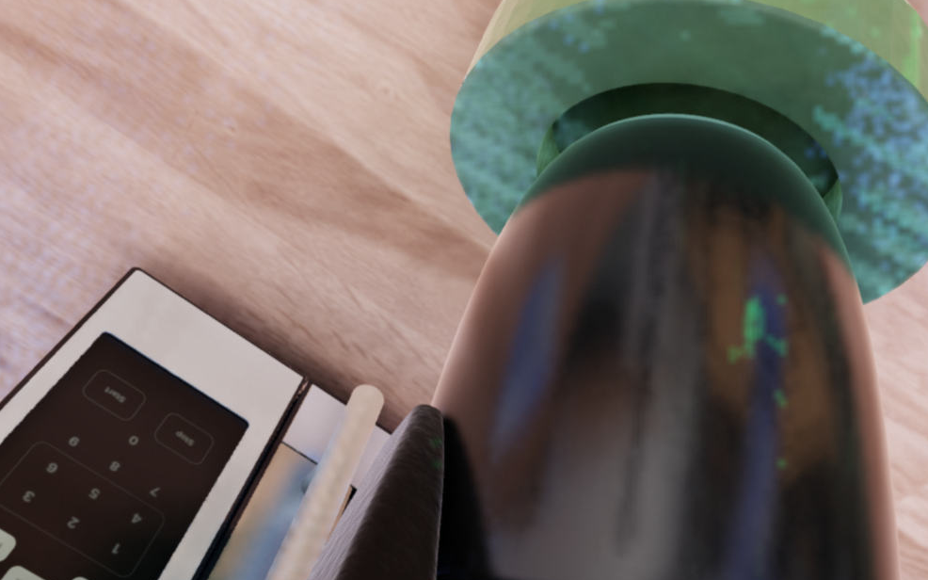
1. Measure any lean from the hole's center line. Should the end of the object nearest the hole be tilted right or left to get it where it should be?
right
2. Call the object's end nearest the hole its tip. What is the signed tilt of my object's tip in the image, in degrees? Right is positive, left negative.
-4°
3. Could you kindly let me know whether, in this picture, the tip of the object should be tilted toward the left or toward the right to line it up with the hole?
The tip should be tilted toward the right.
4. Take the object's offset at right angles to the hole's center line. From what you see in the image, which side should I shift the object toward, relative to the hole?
The right
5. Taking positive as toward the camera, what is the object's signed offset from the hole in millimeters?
+6 mm
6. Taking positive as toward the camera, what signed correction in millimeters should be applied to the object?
-6 mm
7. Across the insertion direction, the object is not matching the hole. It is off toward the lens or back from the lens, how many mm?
Toward the lens, 6 mm.
